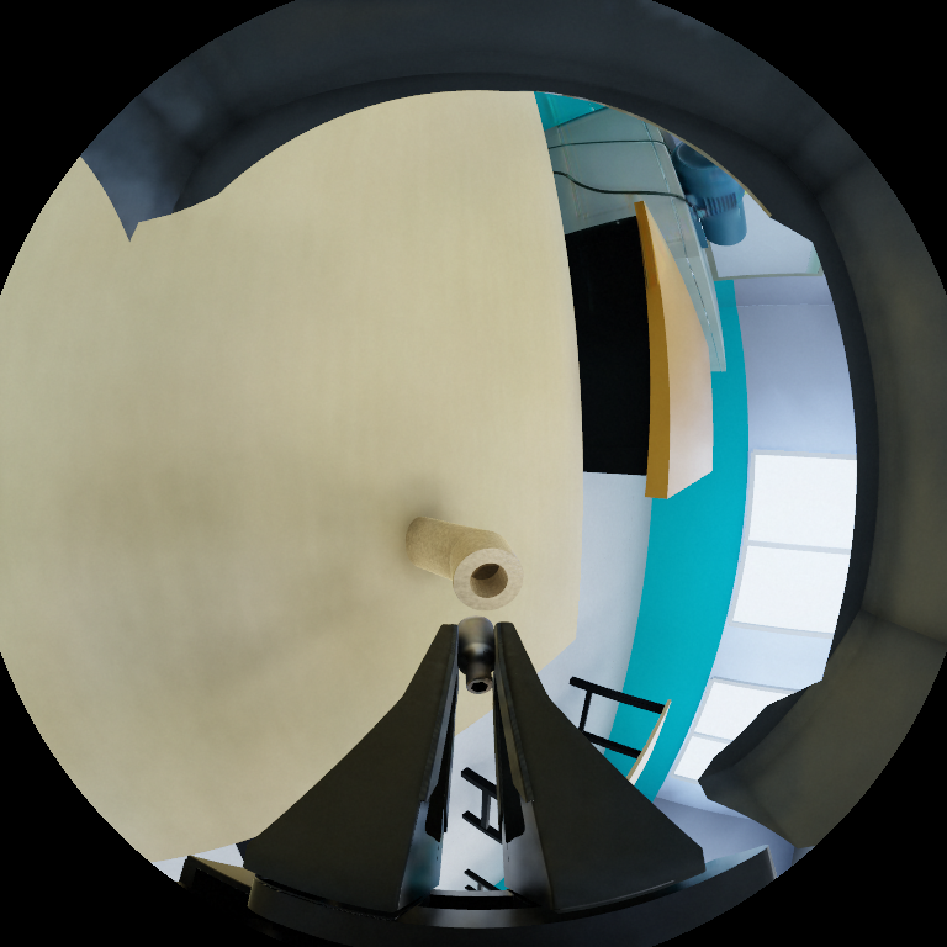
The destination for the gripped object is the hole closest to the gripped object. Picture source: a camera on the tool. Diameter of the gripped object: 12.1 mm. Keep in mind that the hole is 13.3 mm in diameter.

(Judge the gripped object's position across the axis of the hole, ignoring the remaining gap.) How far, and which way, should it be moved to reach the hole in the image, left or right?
9 mm right
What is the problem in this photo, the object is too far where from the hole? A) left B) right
A
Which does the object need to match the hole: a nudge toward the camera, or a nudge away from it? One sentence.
It needs a nudge toward the camera.
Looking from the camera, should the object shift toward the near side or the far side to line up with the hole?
Near side
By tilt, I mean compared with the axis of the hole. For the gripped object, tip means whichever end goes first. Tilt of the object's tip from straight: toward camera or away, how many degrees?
Toward, 6°
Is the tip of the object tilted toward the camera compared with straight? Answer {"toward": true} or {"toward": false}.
{"toward": true}
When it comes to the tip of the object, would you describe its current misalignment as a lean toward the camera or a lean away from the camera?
Toward
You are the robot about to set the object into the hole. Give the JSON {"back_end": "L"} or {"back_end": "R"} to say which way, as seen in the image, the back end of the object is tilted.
{"back_end": "L"}
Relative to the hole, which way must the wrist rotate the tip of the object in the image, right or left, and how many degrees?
Left, 5 degrees
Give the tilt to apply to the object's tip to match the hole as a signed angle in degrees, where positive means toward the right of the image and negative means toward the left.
-5°
